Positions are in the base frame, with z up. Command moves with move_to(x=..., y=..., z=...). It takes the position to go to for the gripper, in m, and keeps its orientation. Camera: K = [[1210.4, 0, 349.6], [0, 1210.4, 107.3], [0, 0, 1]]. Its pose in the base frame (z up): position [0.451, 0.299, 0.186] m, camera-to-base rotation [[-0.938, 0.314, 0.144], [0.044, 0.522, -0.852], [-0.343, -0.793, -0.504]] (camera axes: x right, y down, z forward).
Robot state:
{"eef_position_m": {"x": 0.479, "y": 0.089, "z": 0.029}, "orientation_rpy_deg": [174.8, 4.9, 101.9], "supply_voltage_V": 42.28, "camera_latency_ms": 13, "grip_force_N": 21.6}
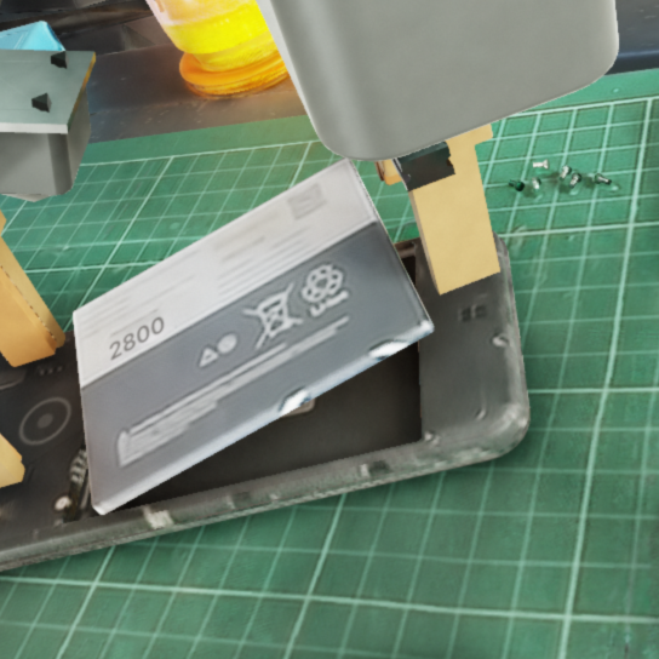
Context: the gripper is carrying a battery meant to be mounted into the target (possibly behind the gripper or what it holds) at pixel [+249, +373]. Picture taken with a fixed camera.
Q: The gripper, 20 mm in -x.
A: move_to(x=0.459, y=0.089, z=0.029)
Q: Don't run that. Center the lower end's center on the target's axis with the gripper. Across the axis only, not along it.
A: move_to(x=0.484, y=0.086, z=0.029)
